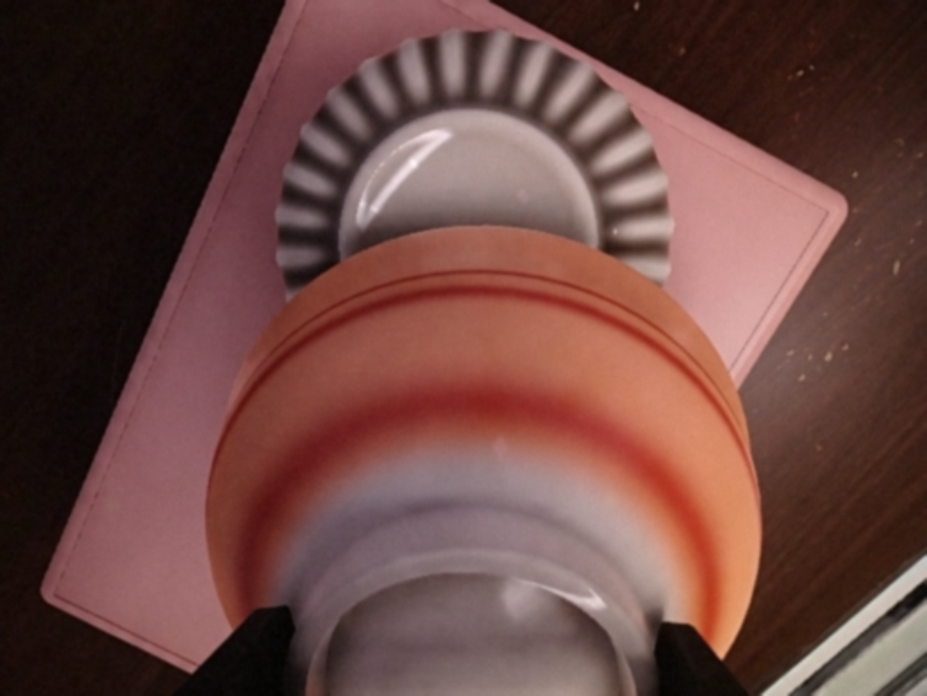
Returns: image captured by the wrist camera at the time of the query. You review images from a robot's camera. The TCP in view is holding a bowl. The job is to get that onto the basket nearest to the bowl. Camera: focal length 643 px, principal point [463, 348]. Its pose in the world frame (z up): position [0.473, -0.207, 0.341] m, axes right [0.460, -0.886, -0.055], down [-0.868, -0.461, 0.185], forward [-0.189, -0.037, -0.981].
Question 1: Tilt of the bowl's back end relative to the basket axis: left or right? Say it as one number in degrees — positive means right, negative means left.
2
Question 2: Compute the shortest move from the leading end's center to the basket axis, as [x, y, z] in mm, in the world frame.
[-22.1, 20.6, 0.0]
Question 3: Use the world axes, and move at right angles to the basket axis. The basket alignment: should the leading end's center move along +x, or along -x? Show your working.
Move right ≈ -24.5 mm, along [0.20, -0.98, 0.00]
Move farther from the camera ≈ 17.6 mm, along [-0.98, -0.20, 0.00]
x: -24.5 × 0.2 + 17.6 × -0.98 = -22.1 mm
Answer: -x
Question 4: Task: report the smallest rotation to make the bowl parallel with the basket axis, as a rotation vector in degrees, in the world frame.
[-4, 7, 0]
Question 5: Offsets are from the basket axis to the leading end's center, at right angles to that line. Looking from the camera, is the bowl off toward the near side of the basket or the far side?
Near side
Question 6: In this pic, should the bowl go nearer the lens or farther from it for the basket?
Farther
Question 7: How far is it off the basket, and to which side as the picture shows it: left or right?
24.5 mm to the right
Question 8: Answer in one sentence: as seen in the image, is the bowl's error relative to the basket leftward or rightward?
Its error is rightward.
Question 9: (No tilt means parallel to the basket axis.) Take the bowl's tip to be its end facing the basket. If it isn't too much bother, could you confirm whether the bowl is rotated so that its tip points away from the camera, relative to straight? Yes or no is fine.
No
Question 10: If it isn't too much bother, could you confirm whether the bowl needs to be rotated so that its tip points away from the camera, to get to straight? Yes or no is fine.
Yes
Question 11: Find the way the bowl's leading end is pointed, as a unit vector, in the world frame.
[0.12, 0.07, -0.99]
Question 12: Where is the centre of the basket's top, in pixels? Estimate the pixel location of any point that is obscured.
[406, 420]
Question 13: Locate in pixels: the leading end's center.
[480, 486]
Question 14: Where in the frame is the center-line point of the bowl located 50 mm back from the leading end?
[471, 660]
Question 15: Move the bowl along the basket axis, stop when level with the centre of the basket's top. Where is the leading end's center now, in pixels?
[487, 394]
